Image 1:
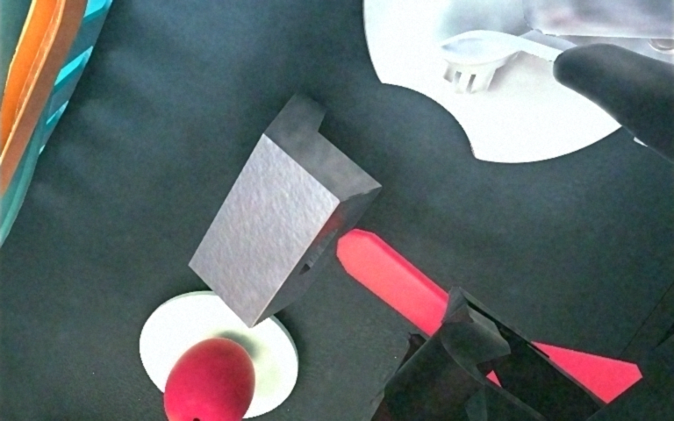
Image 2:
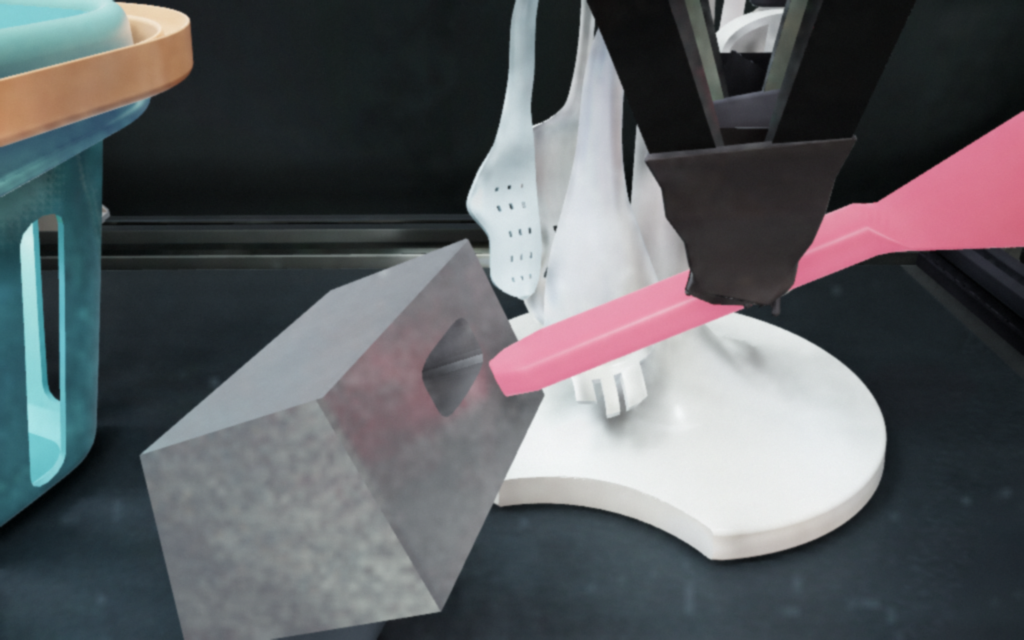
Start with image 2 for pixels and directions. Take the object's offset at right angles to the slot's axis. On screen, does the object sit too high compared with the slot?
No

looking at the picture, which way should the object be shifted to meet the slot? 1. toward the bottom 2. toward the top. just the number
2

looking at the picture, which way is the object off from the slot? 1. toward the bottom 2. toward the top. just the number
1

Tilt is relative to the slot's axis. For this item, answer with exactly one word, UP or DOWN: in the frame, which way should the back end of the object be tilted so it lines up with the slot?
DOWN

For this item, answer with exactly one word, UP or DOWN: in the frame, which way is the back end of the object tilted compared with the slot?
UP

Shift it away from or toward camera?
Toward
